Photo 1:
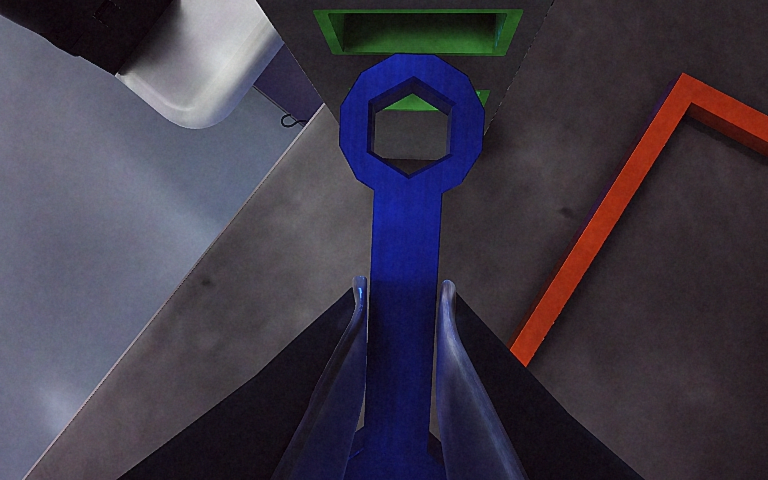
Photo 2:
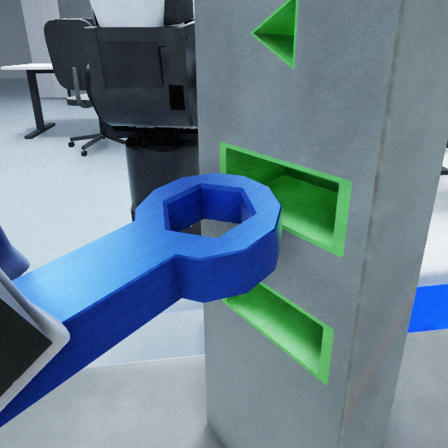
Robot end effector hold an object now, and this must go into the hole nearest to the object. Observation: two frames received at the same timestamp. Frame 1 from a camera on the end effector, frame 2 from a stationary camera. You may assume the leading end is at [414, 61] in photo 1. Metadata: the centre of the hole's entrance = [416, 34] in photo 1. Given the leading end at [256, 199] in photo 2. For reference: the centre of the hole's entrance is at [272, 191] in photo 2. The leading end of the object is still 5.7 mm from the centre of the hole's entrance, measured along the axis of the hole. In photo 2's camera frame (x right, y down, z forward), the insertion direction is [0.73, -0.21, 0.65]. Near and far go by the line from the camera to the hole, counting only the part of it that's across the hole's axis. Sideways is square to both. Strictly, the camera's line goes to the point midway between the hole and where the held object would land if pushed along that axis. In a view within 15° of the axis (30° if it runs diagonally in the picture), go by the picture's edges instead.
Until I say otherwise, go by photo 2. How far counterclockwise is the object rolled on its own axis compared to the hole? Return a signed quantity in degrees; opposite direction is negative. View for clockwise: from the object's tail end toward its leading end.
-3
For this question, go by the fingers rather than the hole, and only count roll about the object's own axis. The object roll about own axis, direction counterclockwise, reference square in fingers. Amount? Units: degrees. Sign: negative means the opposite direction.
0
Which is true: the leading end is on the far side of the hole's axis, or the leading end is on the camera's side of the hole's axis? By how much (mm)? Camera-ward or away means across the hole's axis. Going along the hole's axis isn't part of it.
0.2 mm to the far side
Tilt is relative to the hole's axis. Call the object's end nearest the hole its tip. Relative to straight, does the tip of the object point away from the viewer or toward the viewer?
toward
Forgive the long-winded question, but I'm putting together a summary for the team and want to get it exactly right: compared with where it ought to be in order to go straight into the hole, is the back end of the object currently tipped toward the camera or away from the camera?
Away
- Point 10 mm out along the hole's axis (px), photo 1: [413, 82]
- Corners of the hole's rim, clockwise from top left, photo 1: [327, 13], [508, 13], [493, 53], [342, 52]
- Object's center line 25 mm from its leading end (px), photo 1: [408, 182]
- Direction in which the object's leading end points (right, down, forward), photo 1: [0.04, -1.00, -0.09]
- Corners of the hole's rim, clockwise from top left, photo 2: [225, 147], [339, 182], [332, 248], [226, 197]
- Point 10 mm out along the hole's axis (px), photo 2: [244, 204]
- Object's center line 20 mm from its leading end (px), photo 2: [188, 239]
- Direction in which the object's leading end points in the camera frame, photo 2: [0.72, -0.31, 0.61]
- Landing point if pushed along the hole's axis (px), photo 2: [272, 192]
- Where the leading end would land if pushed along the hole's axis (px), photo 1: [415, 35]
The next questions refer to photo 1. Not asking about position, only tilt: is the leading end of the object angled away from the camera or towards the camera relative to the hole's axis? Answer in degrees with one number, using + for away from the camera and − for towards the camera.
-7
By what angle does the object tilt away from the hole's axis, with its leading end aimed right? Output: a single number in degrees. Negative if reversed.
0
